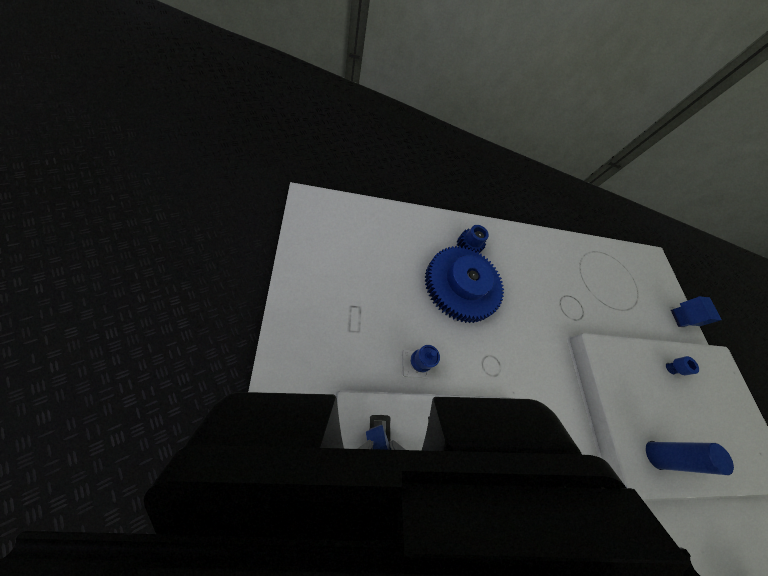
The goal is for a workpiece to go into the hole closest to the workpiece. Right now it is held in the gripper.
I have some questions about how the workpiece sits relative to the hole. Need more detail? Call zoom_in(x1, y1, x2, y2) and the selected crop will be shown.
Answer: zoom_in(330, 410, 430, 510)
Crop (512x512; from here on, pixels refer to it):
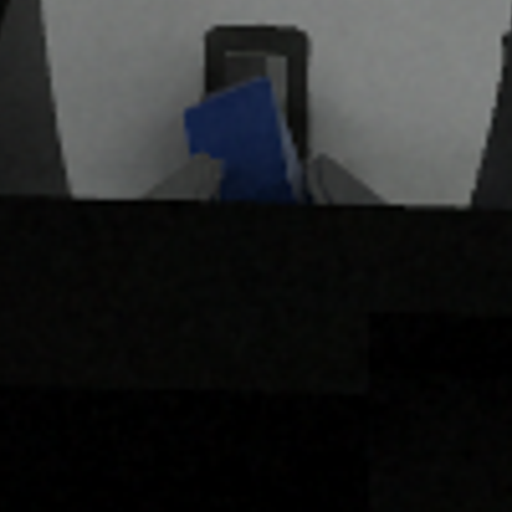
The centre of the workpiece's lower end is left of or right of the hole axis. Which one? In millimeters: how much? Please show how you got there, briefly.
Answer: Leading end at (262, 169), hole at (255, 146)
Gap along the axis ≈ 3.3 mm
Pushed straight in, it lands at (255, 169)
Its miss has a component of 0.2 px right
Scale that way ≈ 8.91 px/mm
Offset = 0.2 / 8.91 = 0.0 mm
Answer: 0.0 mm
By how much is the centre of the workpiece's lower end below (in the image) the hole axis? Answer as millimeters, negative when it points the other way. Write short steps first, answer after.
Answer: Leading end at (262, 169), hole at (255, 146)
Gap along the axis ≈ 3.3 mm
Pushed straight in, it lands at (255, 169)
Its miss has a component of 22.7 px down in the image
Scale that way ≈ 10.23 px/mm
Offset = 22.7 / 10.23 = 2.2 mm
Answer: 2.2
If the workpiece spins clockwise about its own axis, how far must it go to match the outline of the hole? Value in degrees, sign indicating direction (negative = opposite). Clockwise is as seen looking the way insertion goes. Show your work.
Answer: Across its leading end, its midline runs from (234, 181) to (290, 158)
Matched to the hole, that would run from (232, 168) to (292, 171)
So it's rolled about 23° counterclockwise
Answer: 23
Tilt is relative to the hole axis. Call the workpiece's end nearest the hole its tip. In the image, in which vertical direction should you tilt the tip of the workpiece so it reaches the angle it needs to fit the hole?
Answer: Down
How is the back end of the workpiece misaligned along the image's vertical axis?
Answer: Tilted down
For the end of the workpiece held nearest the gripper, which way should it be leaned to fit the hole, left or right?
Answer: right
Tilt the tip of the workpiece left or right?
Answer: Left
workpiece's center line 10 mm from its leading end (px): (262, 197)
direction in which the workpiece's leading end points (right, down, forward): [-0.01, 0.22, 0.98]
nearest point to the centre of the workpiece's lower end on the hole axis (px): (262, 146)
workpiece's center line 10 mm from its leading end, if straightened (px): (284, 171)
